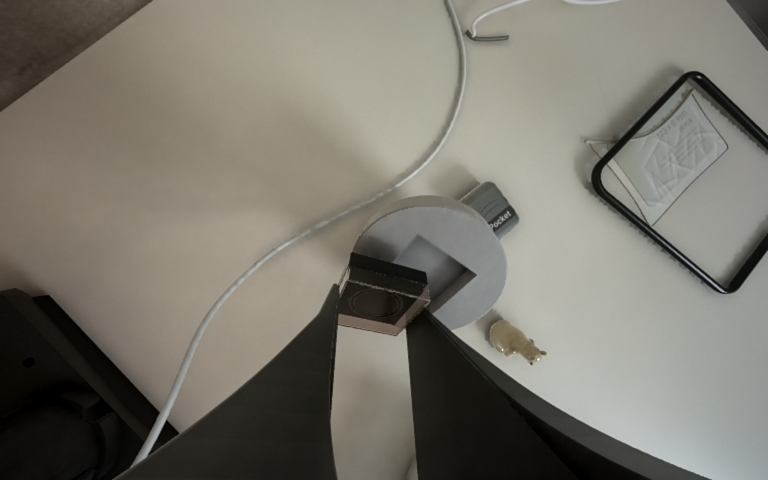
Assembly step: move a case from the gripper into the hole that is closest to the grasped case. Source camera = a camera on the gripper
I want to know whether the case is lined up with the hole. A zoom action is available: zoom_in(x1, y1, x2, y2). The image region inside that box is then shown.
zoom_in(230, 150, 520, 440)
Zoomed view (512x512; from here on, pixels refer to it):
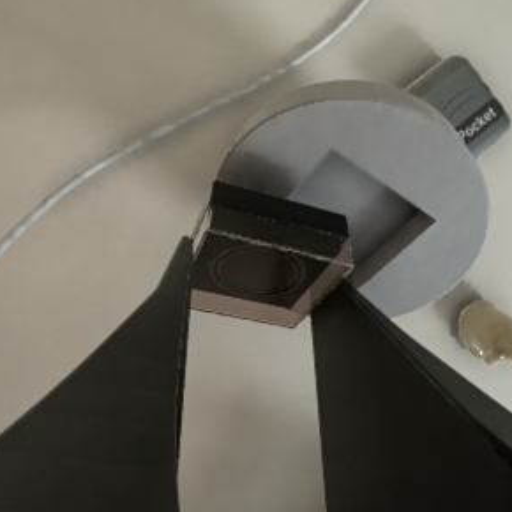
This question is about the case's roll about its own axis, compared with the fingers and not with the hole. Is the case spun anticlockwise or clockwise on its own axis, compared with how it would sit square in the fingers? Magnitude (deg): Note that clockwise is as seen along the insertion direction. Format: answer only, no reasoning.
0 degrees
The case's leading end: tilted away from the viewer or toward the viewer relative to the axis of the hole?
toward
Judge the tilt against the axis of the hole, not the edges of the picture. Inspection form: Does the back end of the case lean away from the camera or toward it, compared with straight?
The back end leans 15° away from the camera.
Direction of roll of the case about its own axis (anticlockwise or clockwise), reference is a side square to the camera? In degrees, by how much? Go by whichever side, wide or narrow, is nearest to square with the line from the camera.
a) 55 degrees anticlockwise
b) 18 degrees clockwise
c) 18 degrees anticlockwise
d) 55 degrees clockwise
b
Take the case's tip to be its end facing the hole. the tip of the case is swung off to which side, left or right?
left
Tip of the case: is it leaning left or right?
Left.
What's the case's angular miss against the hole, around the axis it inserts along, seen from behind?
12 degrees counterclockwise
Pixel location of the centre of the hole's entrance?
(343, 227)
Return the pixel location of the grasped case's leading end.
(259, 236)
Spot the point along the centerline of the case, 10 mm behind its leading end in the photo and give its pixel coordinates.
(257, 263)
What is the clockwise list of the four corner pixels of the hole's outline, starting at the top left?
(331, 147), (438, 221), (352, 293), (256, 233)
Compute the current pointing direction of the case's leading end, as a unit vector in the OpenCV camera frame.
[0.02, -0.68, 0.74]
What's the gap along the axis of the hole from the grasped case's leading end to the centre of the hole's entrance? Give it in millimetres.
11.2 mm
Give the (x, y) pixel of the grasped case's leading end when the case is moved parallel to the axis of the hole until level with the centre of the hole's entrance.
(264, 216)
